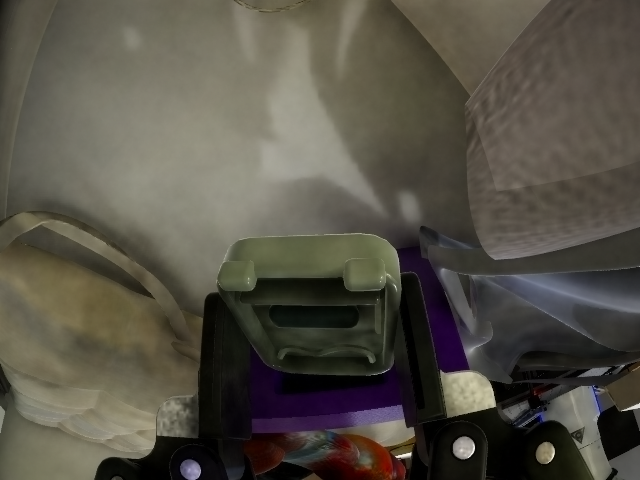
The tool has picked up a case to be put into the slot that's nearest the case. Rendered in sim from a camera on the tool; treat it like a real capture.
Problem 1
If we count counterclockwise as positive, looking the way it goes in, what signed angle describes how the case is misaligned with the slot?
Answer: -9°
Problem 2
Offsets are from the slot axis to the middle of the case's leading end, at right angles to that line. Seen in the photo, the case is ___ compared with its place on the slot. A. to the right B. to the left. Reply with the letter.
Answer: A
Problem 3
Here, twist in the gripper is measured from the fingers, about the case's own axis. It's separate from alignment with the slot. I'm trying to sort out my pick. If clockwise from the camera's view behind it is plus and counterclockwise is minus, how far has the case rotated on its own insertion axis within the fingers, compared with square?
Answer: 9°
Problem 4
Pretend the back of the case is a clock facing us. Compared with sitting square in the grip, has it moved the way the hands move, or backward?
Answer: It has moved the way the hands move, 9°.
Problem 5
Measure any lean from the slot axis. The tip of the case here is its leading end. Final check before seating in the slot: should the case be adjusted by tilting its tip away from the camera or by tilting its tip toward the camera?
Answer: It should be adjusted by tilting its tip 3° away from the camera.
